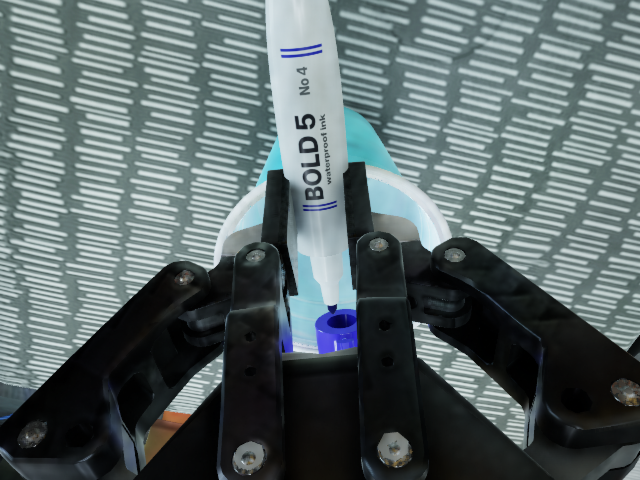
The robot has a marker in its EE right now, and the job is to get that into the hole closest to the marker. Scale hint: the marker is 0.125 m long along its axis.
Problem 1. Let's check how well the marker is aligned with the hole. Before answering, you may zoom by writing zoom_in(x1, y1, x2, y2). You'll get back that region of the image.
zoom_in(290, 250, 400, 360)
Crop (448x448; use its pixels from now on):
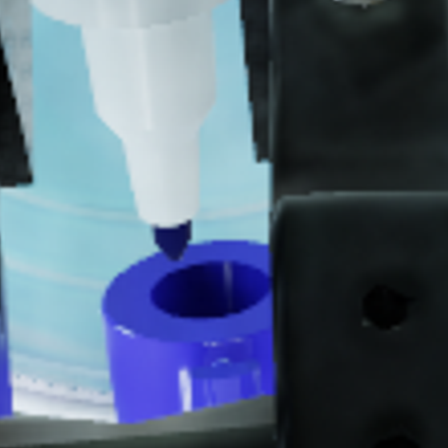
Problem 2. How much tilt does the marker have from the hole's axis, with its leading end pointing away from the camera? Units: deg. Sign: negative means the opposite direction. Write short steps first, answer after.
Leading end at (175, 260)
30 mm back along its center line: (148, 40)
If it were straight, that would be at (148, 4)
The difference has a component of 31.7 px toward the camera
At about 6.04 px/mm, that's 31.7 / 6.04 = 5.2 mm
Its back end leans asin(5.2 / 30) = 10° that way, so its leading end points away from the camera
Answer: 10
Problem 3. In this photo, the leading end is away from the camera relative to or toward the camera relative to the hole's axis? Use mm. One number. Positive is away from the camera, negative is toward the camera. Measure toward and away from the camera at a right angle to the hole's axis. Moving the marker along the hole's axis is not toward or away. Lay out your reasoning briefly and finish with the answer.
Leading end at (175, 260), hole at (210, 291)
Gap along the axis ≈ 8.3 mm
Pushed straight in, it lands at (182, 325)
Its miss has a component of 31.7 px toward the camera
Scale that way ≈ 6.49 px/mm
Offset = 31.7 / 6.49 = 4.9 mm
Answer: -4.9
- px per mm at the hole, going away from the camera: 6.4
